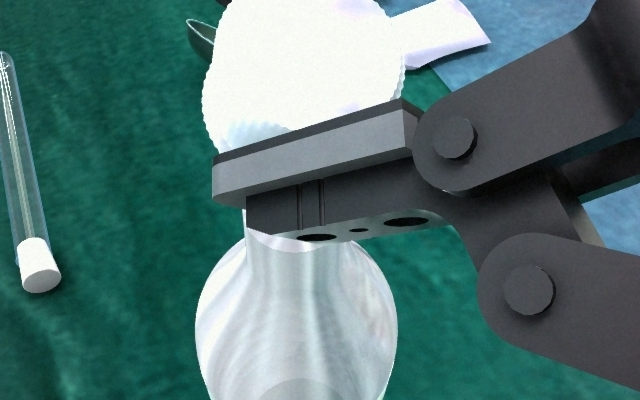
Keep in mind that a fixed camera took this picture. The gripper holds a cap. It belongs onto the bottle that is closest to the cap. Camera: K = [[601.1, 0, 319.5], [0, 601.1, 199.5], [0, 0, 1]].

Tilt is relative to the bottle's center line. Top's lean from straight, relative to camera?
22.2° toward the camera.
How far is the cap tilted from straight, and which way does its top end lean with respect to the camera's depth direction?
22.2 degrees, top end toward the camera
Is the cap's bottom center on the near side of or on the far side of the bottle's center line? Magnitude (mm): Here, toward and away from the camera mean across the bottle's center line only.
Near side, 2.6 mm
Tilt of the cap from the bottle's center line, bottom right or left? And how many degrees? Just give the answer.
Left, 10.3°
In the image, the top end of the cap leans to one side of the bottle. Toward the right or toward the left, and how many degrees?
Toward the right, 10.3°
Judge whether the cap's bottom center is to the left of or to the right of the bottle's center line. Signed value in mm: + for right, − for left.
0.1
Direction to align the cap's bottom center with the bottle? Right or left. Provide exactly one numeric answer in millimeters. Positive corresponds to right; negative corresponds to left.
-0.1
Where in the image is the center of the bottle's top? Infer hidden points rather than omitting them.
(295, 207)
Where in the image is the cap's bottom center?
(292, 106)
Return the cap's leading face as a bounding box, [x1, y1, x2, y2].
[201, 27, 377, 191]
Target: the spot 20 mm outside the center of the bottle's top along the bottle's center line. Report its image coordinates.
(293, 153)
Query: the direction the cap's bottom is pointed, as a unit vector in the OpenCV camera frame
[-0.21, 0.26, 0.94]
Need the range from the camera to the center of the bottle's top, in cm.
14.8 cm
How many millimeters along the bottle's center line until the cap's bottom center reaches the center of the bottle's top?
36.8 mm
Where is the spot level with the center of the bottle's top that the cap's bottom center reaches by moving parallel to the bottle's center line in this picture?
(296, 216)
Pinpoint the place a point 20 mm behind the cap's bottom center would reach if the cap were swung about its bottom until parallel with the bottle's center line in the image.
(289, 19)
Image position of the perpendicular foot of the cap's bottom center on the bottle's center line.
(291, 96)
